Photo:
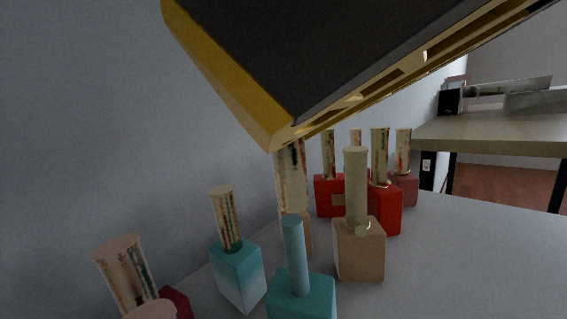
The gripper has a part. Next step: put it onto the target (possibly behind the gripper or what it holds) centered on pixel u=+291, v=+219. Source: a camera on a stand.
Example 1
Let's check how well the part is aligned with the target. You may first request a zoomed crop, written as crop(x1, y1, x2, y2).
crop(220, 120, 360, 260)
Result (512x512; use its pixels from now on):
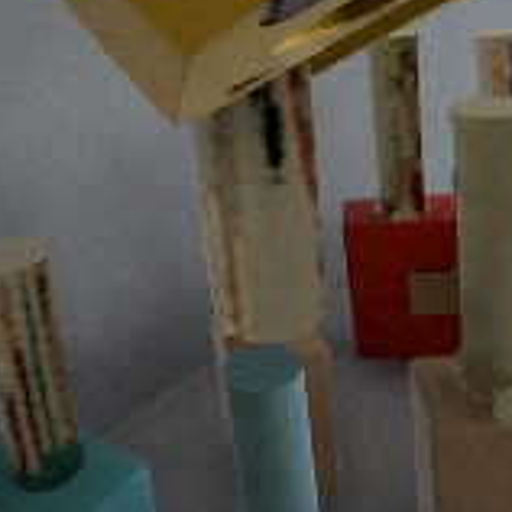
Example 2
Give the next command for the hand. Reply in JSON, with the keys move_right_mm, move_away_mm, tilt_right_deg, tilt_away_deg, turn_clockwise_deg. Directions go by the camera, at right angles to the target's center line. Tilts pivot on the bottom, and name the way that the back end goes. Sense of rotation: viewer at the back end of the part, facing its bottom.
{"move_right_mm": -1.8, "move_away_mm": 0.2, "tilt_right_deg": -1, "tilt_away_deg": 1, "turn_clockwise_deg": 0}
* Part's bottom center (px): (270, 311)
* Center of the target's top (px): (261, 366)
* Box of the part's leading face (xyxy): [215, 284, 326, 343]
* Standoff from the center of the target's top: 7.0 mm
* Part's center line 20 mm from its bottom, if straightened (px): (249, 141)
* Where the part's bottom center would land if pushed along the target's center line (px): (277, 365)
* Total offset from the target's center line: 1.8 mm
